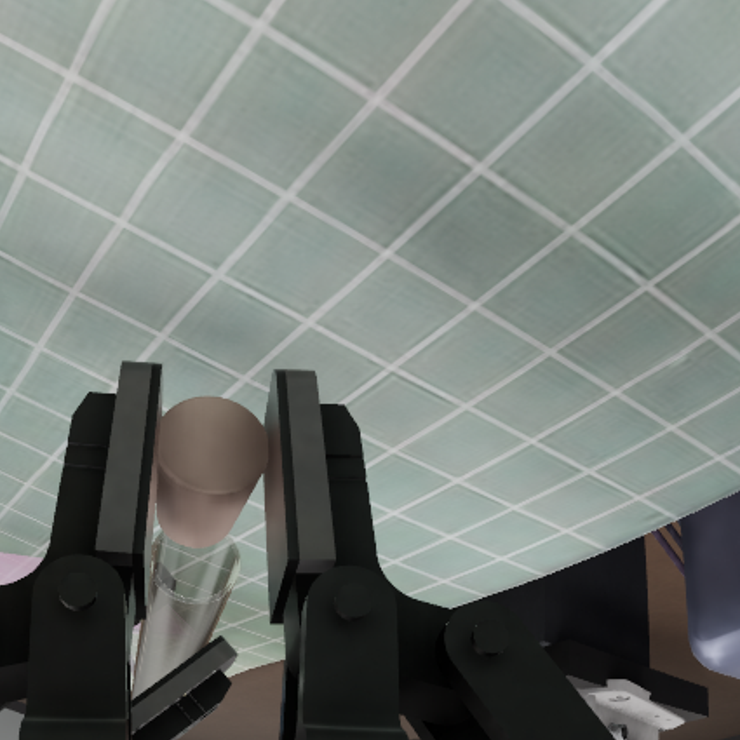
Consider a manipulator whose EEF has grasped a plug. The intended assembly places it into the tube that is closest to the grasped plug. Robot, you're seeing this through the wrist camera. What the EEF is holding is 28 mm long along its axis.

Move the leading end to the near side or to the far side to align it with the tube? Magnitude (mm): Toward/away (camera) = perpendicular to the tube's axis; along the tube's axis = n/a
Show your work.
Leading end at (195, 513), tube at (195, 559)
Gap along the axis ≈ 13.2 mm
Pushed straight in, it lands at (189, 538)
Its miss has a component of 19.1 px to the far side
Scale that way ≈ 4.38 px/mm
Offset = 19.1 / 4.38 = 4.4 mm
=> 4.4 mm to the near side
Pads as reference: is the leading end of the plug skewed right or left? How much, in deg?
4 degrees left
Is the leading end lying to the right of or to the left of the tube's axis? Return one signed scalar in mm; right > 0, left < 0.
-2.3
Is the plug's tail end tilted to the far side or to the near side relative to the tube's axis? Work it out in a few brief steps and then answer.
If it were straight, the plug would be seen about 24° from end-on
It's seen about 27° from end-on
Its tail end leans 27 - 24 = 3° to the far side, so its leading end points to the near side
=> far side
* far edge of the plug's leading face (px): (204, 480)
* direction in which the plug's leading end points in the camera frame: [-0.14, 0.68, 0.72]
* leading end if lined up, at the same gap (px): (201, 536)
